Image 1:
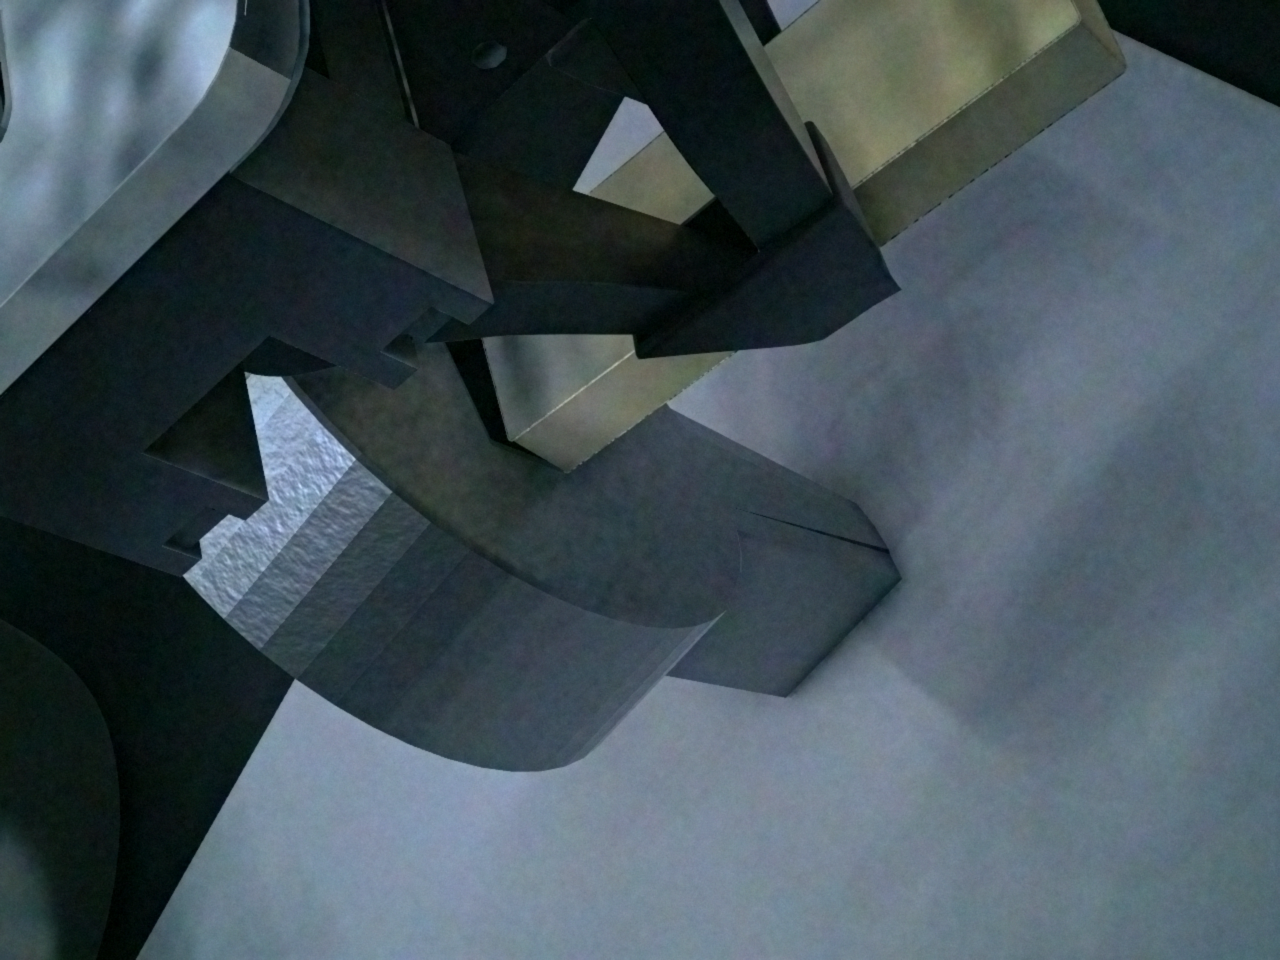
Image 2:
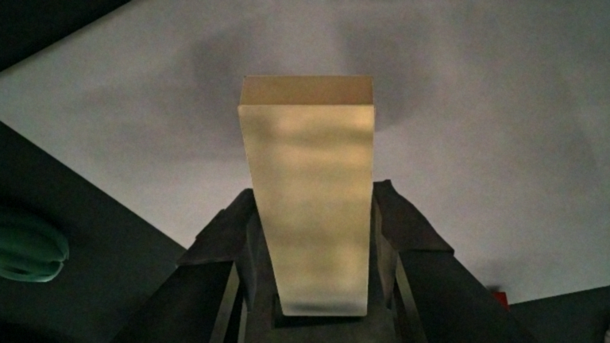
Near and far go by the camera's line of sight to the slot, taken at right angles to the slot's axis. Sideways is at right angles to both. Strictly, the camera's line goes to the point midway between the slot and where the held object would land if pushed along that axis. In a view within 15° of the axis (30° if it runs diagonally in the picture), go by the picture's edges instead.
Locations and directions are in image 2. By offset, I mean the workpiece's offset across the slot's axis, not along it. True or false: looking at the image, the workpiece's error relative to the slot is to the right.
True
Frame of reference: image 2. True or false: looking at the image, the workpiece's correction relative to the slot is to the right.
False
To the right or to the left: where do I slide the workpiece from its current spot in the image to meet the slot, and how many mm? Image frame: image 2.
To the left, 3 mm
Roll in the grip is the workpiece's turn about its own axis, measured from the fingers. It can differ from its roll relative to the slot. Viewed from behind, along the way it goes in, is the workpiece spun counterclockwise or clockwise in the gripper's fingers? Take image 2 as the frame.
clockwise
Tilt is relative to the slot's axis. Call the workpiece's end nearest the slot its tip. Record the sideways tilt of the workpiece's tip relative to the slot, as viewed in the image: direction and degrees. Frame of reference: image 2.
Left, 11°
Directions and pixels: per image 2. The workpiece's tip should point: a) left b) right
b
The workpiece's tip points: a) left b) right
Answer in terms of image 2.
a
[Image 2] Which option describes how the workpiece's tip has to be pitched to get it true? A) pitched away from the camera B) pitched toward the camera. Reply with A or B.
A
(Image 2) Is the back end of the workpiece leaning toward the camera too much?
No
